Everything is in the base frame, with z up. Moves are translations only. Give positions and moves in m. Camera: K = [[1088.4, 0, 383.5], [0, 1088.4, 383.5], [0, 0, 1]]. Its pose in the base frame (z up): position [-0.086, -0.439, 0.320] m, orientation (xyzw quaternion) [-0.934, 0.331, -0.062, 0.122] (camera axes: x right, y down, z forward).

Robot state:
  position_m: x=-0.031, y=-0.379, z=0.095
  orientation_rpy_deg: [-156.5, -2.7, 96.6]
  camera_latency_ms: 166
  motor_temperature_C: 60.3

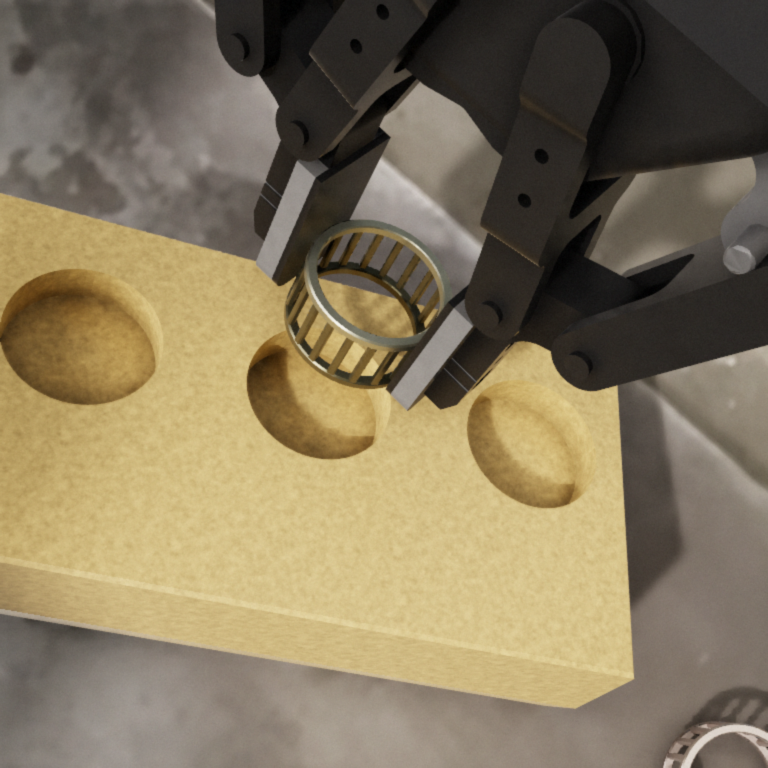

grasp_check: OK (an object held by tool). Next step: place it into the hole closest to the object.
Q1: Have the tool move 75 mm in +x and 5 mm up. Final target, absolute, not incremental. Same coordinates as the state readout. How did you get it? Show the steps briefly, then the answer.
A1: Now at x=-0.031, y=-0.379, z=0.095
Move by x=0.075, y=0.000, z=0.005
x: -0.031 + 0.075 = 0.044
y: -0.379 + 0.000 = -0.379
z: 0.095 + 0.005 = 0.100
=> x=0.044, y=-0.379, z=0.100
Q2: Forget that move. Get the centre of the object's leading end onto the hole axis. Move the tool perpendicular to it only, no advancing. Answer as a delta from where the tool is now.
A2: x=-0.007, y=-0.004, z=0.003
